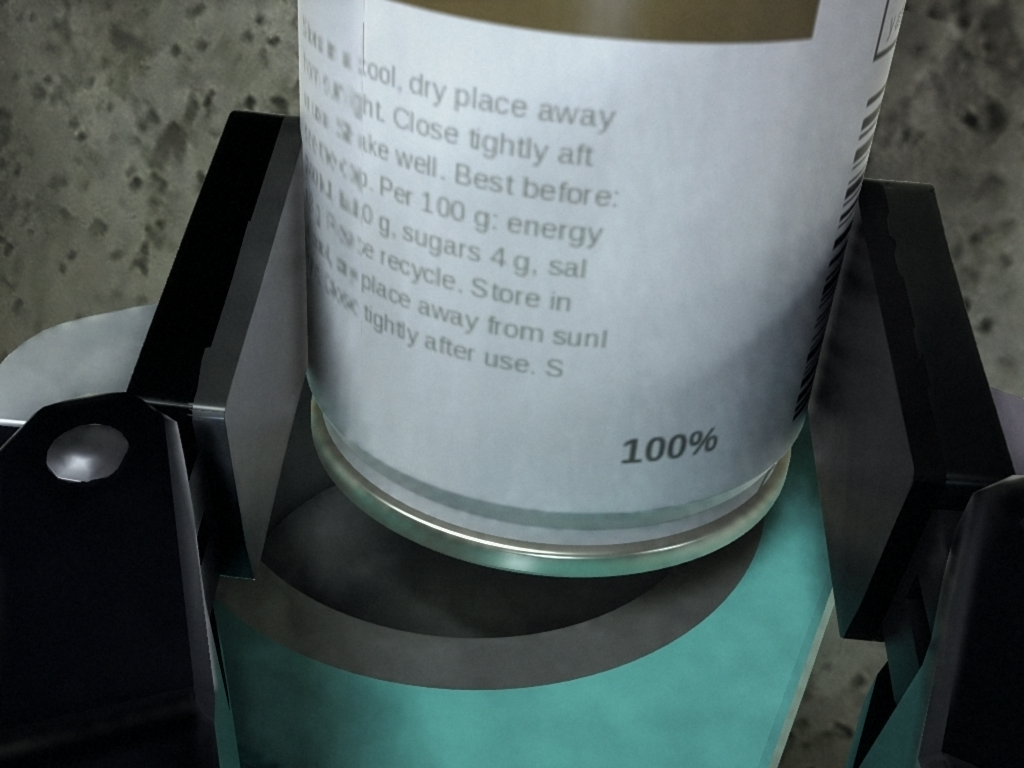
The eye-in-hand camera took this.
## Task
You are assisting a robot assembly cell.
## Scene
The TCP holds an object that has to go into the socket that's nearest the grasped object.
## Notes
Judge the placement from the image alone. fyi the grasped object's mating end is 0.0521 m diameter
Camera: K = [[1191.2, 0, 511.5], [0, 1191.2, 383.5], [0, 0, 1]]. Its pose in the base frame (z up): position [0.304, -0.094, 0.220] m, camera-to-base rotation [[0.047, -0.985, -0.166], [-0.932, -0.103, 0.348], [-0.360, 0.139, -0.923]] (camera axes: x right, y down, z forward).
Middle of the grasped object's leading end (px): (549, 423)
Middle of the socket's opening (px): (468, 455)
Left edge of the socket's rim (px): (228, 435)
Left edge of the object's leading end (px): (315, 403)
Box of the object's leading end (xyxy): [311, 311, 786, 580]
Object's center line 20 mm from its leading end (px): (568, 256)
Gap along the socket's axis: 6.2 mm
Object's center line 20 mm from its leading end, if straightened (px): (566, 263)
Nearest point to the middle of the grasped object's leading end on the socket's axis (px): (471, 411)
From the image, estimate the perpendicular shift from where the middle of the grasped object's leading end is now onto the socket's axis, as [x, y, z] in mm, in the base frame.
[0.8, 8.4, 2.1]
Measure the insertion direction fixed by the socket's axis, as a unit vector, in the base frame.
[-0.90, 0.18, -0.40]
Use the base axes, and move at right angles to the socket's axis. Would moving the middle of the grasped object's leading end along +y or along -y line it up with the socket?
+y
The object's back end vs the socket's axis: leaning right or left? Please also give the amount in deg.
0°
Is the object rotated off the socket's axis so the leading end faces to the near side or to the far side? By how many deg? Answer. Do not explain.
4° to the near side
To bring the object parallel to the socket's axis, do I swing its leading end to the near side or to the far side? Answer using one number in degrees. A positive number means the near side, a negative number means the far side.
-4
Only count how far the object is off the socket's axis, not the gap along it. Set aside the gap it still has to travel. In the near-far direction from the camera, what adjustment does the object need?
Move it farther from the camera.
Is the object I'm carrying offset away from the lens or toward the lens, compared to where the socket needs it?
It's offset toward the lens.
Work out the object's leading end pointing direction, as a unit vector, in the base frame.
[-0.93, 0.16, -0.34]
